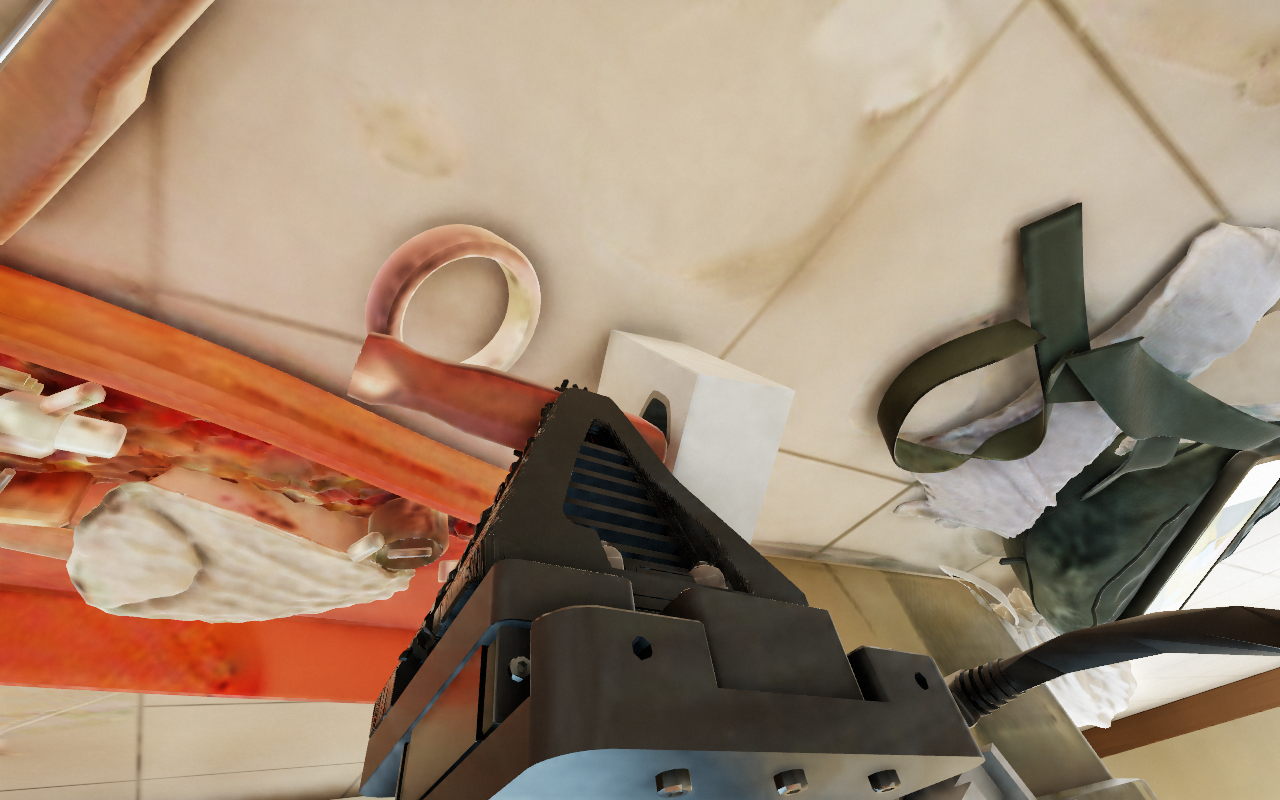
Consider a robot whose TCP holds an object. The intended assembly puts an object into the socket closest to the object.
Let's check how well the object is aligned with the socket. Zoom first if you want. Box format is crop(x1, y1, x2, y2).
crop(370, 300, 740, 670)
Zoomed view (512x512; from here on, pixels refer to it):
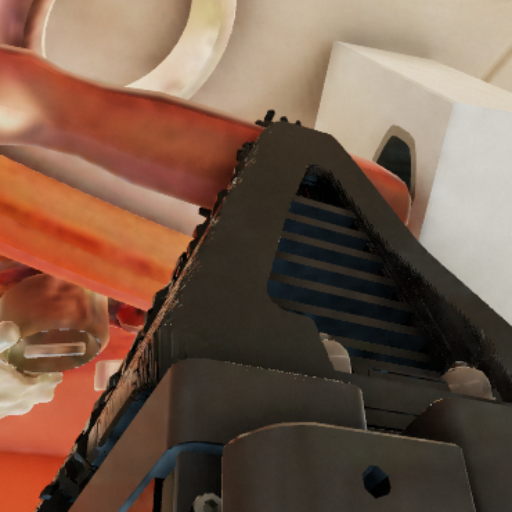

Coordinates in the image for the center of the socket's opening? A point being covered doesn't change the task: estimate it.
(391, 179)

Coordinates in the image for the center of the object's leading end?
(401, 216)

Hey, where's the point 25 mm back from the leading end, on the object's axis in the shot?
(296, 184)

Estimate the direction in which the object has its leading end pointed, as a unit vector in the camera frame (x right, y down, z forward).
[0.87, 0.31, 0.39]

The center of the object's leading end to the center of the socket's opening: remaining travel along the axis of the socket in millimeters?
1 mm

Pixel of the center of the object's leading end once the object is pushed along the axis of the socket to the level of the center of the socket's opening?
(406, 217)

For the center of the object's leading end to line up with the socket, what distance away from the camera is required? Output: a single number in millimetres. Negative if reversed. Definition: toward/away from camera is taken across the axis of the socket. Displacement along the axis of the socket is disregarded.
10

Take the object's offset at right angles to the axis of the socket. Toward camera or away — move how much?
10 mm away from the camera.

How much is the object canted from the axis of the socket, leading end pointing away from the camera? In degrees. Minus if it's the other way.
1
